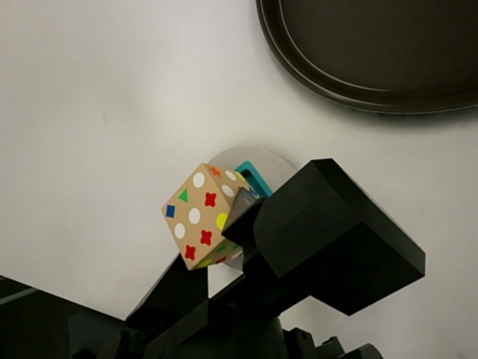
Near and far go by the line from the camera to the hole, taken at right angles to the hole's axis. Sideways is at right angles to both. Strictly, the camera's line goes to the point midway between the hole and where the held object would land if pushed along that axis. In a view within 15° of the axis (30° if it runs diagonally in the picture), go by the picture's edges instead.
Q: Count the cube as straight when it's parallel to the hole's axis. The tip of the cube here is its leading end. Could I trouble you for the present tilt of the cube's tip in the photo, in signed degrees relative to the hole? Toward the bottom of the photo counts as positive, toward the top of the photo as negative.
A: +10°

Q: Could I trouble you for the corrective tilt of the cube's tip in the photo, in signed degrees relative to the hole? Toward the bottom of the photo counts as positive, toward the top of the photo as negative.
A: -10°

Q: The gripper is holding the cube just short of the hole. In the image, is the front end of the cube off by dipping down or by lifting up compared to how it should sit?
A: down

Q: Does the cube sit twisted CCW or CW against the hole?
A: It sits twisted 8° CCW.

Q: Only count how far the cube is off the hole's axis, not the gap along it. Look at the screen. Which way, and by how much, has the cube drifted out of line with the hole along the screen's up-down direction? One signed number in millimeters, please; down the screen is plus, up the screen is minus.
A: +3 mm

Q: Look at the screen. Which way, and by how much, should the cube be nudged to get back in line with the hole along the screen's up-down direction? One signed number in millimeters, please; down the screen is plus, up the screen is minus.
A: -3 mm

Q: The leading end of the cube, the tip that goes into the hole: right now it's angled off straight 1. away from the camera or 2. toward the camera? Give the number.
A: 2

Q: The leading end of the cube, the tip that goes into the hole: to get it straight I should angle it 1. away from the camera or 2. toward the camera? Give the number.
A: 1

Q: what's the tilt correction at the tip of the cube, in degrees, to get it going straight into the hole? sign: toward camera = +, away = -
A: -3°
